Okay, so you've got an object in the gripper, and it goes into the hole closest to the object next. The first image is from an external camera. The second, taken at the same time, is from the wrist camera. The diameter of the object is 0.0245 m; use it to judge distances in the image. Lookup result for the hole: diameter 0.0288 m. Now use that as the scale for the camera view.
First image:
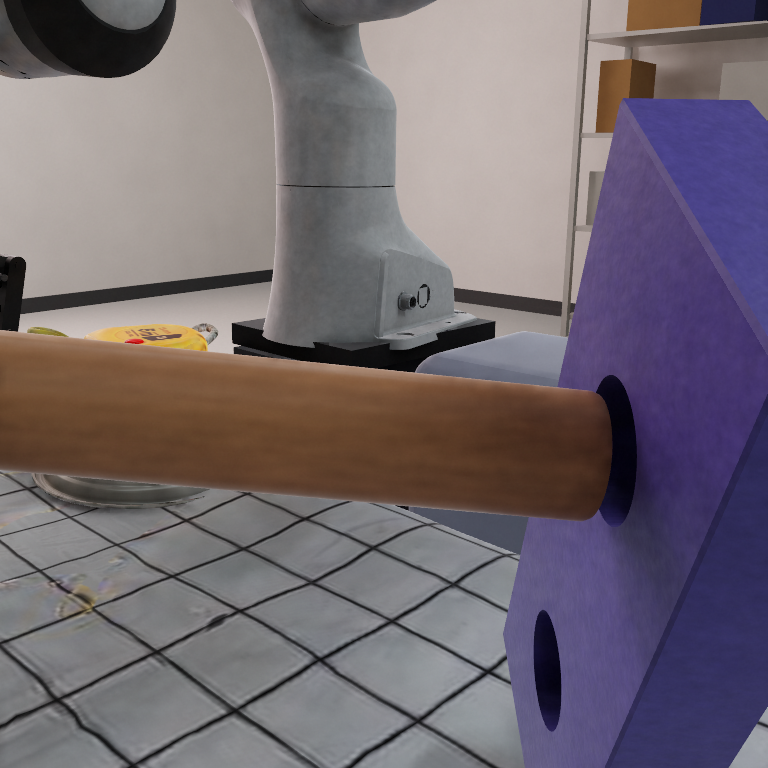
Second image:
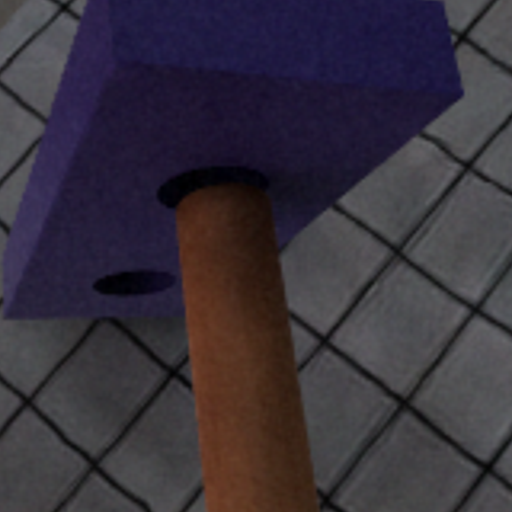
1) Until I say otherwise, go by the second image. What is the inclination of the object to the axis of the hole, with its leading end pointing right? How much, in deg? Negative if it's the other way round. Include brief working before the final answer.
Leading end at [222, 205]
50 mm back along its center line: [247, 396]
If it were straight, that would be at [246, 401]
The difference has a component of 1.7 px right
At about 4.29 px/mm, that's 1.7 / 4.29 = 0.4 mm
Its back end leans asin(0.4 / 50) = 0° that way
=> 0

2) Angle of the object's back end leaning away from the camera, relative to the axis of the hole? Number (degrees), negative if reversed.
-6
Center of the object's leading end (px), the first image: [591, 456]
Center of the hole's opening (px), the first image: [610, 450]
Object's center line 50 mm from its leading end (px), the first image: [325, 430]
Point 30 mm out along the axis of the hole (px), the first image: [453, 451]
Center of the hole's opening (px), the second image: [213, 190]
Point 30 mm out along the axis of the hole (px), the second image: [226, 303]
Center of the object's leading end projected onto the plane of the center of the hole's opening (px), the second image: [220, 190]
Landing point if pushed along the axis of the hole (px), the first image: [613, 456]
